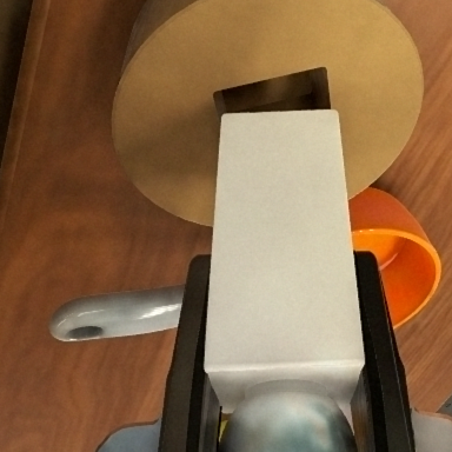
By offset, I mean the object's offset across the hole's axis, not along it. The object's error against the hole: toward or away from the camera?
Away
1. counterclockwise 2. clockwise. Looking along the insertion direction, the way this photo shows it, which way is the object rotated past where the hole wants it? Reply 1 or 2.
2
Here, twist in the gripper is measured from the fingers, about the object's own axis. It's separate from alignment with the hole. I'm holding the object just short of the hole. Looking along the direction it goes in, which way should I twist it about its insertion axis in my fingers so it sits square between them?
Clockwise
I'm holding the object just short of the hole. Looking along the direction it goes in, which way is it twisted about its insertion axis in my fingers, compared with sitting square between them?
Counterclockwise
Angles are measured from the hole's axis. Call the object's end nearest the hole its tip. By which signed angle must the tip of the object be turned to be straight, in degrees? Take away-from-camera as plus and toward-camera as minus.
+7°
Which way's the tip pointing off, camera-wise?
Toward the camera.
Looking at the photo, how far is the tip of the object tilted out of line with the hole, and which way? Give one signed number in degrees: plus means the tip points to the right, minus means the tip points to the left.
11°
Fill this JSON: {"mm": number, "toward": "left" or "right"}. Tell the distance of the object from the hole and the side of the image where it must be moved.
{"mm": 0.8, "toward": "right"}
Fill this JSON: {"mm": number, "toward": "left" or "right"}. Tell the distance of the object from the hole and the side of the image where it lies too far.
{"mm": 0.8, "toward": "left"}
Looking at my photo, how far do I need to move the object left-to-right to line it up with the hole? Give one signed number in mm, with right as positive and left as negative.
+0.8 mm
